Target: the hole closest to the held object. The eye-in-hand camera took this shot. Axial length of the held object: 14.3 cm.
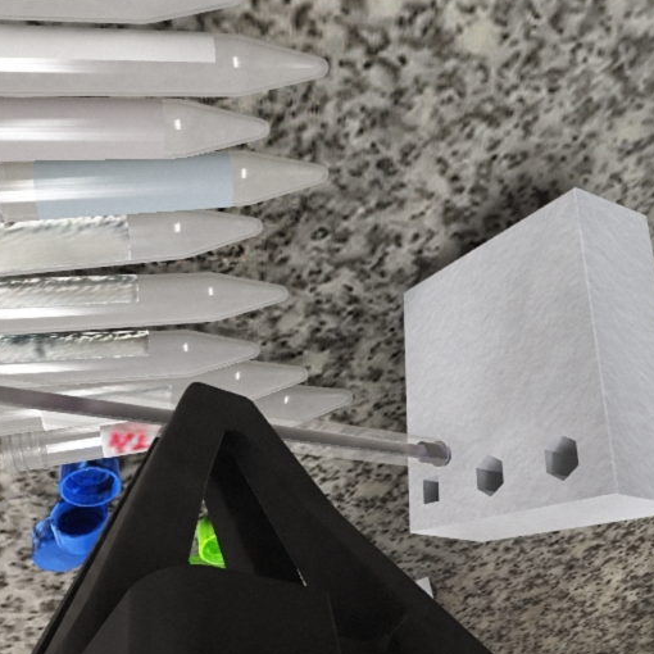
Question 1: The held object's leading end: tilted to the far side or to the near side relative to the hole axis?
Far side

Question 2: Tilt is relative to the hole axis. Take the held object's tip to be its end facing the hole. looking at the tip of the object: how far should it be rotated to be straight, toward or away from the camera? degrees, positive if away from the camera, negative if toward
-9.7°

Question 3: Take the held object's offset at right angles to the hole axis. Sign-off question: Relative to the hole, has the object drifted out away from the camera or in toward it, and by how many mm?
Out away from the camera, 2.8 mm

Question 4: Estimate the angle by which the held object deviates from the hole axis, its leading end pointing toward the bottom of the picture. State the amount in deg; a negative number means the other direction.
-1.9

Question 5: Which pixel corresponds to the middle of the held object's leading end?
(443, 454)

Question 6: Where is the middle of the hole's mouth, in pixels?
(489, 475)

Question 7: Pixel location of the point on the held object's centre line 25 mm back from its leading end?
(372, 445)

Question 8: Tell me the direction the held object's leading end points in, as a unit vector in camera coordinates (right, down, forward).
[0.79, 0.21, 0.57]

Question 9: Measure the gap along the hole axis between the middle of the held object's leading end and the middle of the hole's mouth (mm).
13.8 mm

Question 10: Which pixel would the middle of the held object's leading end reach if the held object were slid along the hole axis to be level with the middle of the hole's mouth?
(484, 462)

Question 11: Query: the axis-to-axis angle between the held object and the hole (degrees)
9.9 degrees
